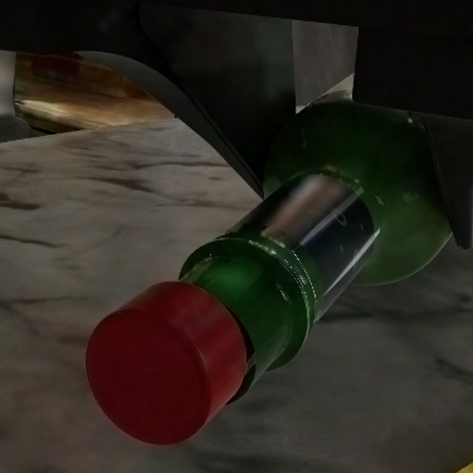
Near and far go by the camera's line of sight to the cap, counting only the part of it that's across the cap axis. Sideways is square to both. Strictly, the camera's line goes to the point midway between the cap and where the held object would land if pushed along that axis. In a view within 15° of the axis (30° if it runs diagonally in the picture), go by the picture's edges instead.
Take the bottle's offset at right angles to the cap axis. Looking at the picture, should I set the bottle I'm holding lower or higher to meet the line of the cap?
higher

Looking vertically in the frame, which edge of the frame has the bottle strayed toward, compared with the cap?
The bottom edge

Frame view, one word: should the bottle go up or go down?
up

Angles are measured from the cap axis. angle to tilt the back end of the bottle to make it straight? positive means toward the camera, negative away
-4°

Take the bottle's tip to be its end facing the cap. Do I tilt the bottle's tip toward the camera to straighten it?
Yes.

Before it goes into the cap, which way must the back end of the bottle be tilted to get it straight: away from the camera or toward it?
The back end must be tilted 4° away from the camera.

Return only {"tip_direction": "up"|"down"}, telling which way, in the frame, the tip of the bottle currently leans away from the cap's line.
{"tip_direction": "down"}
